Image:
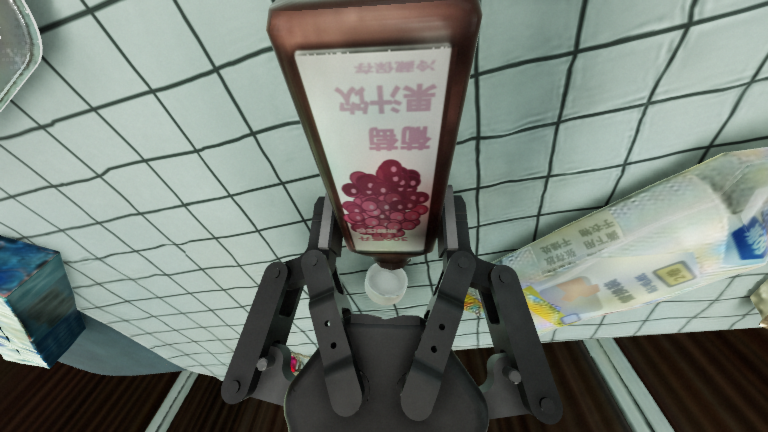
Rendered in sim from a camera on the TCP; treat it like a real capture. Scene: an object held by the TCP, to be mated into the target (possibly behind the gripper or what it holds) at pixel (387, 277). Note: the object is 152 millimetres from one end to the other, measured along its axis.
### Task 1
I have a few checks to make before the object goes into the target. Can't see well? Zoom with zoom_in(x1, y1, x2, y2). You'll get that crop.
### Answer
zoom_in(290, 110, 550, 370)
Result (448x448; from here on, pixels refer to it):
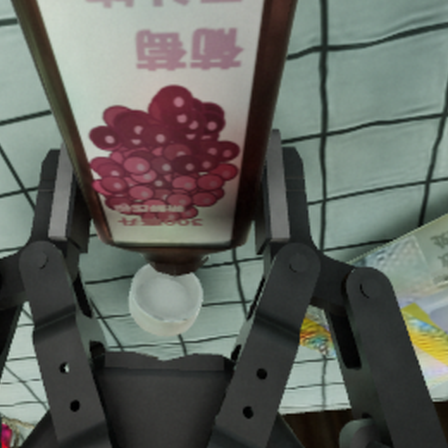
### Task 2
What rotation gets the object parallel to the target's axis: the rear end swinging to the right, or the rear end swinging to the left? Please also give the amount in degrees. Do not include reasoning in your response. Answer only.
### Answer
9° right
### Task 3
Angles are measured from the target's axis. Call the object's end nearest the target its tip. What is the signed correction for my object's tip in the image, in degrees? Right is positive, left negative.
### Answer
-9°
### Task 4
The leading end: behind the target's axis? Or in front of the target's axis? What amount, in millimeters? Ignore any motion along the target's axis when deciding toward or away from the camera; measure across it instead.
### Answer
4 mm in front
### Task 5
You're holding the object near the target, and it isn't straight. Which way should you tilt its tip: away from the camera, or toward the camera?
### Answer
toward
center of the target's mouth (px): [167, 289]
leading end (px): [176, 243]
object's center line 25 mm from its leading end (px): [174, 213]
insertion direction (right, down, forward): [-0.16, 0.75, 0.64]
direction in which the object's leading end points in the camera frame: [0.06, 0.60, 0.80]
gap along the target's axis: 39 mm
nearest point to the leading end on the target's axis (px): [181, 238]
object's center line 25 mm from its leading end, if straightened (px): [187, 203]
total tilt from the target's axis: 18°
